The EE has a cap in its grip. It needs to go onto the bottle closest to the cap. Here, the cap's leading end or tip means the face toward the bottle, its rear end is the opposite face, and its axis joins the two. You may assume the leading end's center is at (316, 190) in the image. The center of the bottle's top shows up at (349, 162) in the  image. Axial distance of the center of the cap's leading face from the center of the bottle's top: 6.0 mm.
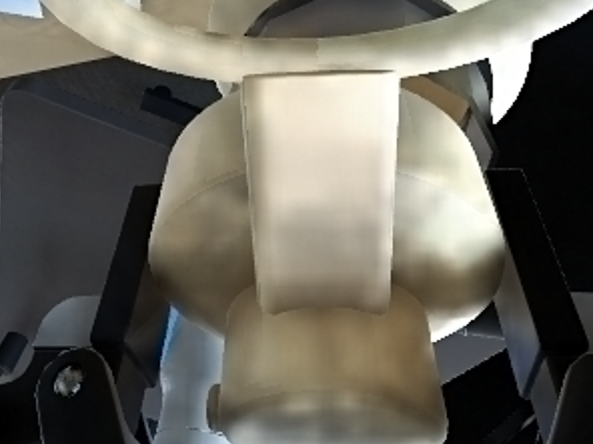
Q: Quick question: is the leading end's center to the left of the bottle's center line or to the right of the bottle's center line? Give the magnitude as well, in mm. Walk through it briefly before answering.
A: Leading end at (316, 190), bottle at (349, 162)
Gap along the axis ≈ 6.0 mm
Pushed straight on, it lands at (319, 171)
Its miss has a component of 28.9 px left
Scale that way ≈ 4.29 px/mm
Offset = 28.9 / 4.29 = 6.7 mm
So: 6.7 mm left
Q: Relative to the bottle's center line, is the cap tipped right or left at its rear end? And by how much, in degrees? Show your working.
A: Leading end at (316, 190)
30 mm back along its center line: (322, 311)
If it were straight, that would be at (300, 309)
The difference has a component of 21.6 px right
At about 5.3 px/mm, that's 21.6 / 5.3 = 4.1 mm
Its rear end leans asin(4.1 / 30) = 8° that way, so its leading end points left
So: 8° right
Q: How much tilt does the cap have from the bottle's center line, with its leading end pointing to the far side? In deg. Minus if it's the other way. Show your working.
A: Leading end at (316, 190)
30 mm back along its center line: (322, 311)
If it were straight, that would be at (300, 309)
The difference has a component of 0.4 px to the near side
At about 2.67 px/mm, that's 0.4 / 2.67 = 0.1 mm
Its rear end leans asin(0.1 / 30) = 0° that way
So: 0
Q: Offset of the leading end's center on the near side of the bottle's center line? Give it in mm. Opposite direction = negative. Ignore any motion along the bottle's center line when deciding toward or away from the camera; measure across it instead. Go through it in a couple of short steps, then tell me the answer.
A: Leading end at (316, 190), bottle at (349, 162)
Gap along the axis ≈ 6.0 mm
Pushed straight on, it lands at (319, 171)
Its miss has a component of 13.1 px to the far side
Scale that way ≈ 2.88 px/mm
Offset = 13.1 / 2.88 = 4.5 mm
So: -4.5
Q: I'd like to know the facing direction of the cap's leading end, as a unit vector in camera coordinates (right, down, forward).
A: [0.08, -0.64, 0.76]
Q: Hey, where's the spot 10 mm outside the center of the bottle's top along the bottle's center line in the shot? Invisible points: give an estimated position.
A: (346, 195)
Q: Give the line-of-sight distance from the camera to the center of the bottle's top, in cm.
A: 13.1 cm
